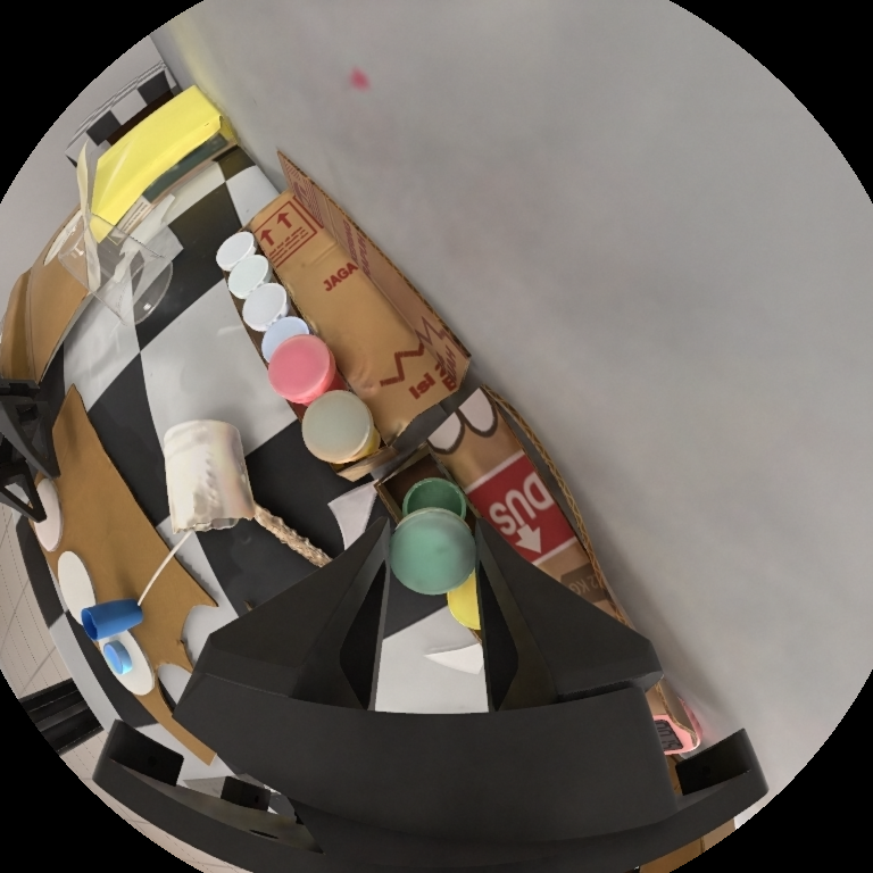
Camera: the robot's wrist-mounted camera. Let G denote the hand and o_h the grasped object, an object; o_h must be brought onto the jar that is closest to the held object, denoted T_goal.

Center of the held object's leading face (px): (432, 548)
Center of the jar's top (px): (434, 509)
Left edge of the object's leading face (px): (391, 547)
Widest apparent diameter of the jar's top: 64 px
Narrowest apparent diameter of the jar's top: 63 px
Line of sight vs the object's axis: 16 degrees
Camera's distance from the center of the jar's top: 13.6 cm
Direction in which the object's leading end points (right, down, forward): [0.00, 0.04, 1.00]
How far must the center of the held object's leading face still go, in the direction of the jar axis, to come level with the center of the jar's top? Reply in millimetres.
Unclear when looking along the axis: probably 4 to 19 mm. A side view would help.
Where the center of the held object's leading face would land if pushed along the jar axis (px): (433, 543)
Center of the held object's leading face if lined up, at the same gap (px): (433, 511)
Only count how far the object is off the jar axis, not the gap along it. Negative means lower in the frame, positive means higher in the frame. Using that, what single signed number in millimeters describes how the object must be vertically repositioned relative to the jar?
+14 mm
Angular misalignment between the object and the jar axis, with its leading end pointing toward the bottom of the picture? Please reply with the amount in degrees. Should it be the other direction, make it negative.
-6
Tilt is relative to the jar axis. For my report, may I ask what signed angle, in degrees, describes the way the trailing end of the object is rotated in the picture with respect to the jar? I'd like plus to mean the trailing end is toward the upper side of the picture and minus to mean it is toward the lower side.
-6°
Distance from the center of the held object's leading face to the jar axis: 14 mm
